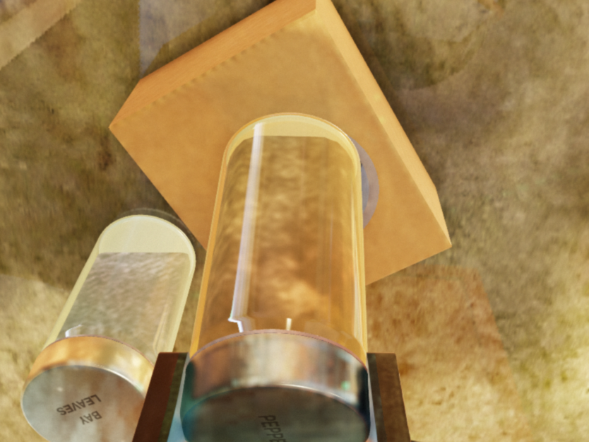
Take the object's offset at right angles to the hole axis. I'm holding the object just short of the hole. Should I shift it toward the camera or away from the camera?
I should shift it away from the camera.

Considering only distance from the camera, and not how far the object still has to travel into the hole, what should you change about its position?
Move it farther from the camera

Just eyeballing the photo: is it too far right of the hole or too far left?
It's too far left.

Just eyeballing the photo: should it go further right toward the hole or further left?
It should go further right.

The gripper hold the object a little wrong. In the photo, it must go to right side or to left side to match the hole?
Right side

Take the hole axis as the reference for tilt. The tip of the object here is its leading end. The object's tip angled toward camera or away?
toward

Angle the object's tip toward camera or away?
away
